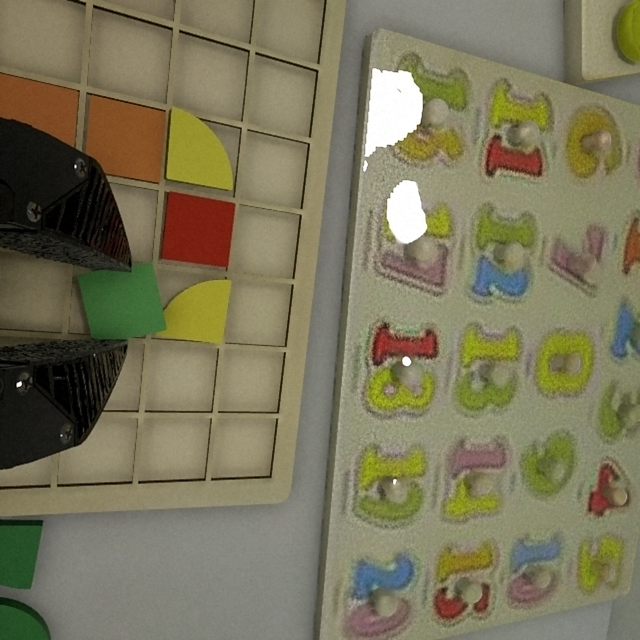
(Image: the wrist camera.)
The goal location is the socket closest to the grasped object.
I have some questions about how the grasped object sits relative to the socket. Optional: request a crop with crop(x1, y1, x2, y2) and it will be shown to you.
crop(20, 200, 220, 400)
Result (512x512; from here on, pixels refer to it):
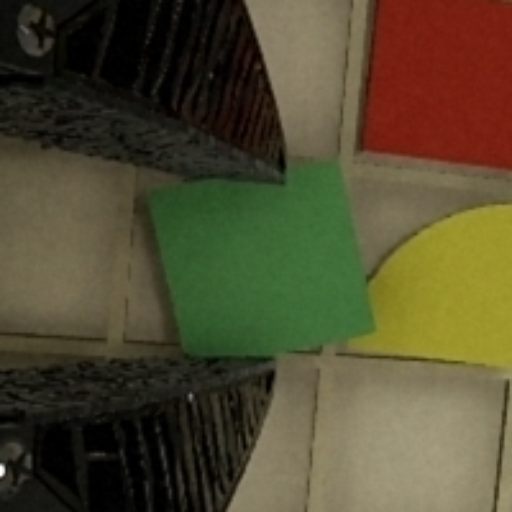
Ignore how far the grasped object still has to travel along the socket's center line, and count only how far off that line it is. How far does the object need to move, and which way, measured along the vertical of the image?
1 mm toward the top
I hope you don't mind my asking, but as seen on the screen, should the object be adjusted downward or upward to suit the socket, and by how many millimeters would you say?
Upward, 1 mm
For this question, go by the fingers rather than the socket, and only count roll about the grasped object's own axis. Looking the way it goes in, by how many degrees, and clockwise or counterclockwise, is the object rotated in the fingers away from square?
It's rotated 15° counterclockwise away from square.
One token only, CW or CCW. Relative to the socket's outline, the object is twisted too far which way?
CCW
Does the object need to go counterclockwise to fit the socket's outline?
No
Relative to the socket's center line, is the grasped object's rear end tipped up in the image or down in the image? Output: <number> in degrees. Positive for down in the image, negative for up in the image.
-7
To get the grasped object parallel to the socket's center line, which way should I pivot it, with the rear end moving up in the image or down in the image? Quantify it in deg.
7° down
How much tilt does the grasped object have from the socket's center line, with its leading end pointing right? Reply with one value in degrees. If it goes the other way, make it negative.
-3
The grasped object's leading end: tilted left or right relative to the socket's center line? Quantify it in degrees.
3° left
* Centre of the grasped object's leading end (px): (263, 264)
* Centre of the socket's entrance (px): (232, 257)
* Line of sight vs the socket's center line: 6°
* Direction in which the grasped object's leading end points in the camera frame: [-0.42, -0.02, 0.91]
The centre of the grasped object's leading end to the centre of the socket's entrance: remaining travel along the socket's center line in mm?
Unclear when looking along the axis: about 0 to 18 mm. A side view would settle it.
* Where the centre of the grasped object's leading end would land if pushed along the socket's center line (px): (262, 261)
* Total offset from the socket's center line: 4 mm
